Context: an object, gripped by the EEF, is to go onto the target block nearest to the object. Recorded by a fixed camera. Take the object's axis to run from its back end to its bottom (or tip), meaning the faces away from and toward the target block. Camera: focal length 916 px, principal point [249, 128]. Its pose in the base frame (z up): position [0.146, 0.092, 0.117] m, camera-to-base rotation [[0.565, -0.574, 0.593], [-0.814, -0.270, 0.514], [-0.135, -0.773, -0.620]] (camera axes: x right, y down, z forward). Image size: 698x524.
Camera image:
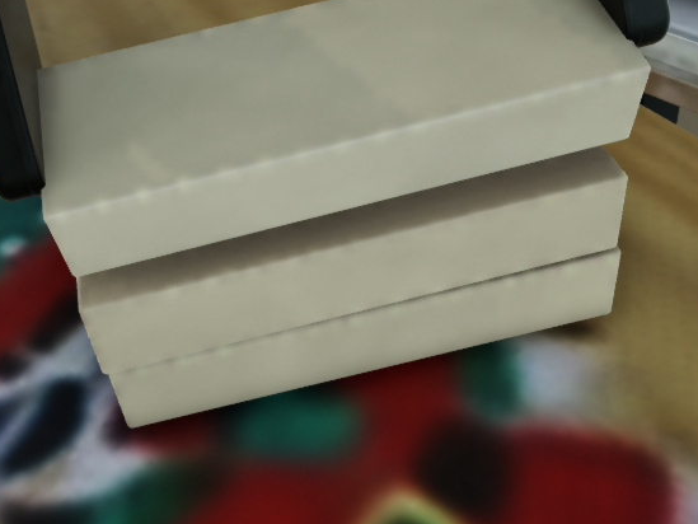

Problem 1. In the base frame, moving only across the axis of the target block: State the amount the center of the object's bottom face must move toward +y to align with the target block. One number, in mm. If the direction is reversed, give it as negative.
-1.4
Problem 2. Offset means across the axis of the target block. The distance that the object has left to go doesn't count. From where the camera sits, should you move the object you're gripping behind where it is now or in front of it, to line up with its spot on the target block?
In front
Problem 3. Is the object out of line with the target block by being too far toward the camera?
No
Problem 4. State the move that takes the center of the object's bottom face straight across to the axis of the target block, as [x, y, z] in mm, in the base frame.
[-2.0, -1.4, 0.0]
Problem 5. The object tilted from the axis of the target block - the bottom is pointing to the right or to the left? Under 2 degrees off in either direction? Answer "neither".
neither
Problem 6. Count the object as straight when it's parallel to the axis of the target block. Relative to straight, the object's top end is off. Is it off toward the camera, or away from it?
toward
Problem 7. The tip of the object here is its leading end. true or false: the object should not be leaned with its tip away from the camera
true
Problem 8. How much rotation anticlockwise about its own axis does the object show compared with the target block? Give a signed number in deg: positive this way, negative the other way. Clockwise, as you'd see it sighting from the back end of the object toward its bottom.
0
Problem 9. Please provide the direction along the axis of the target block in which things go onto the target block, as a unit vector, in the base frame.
[0.00, 0.00, -1.00]
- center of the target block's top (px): [335, 183]
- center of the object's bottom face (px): [330, 137]
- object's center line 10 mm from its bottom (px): [326, 89]
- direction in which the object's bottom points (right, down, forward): [0.12, 0.63, 0.76]
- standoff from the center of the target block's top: 6.5 mm
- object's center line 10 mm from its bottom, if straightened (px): [324, 79]
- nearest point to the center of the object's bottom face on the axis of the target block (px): [331, 148]
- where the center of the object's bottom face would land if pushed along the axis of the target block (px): [334, 172]
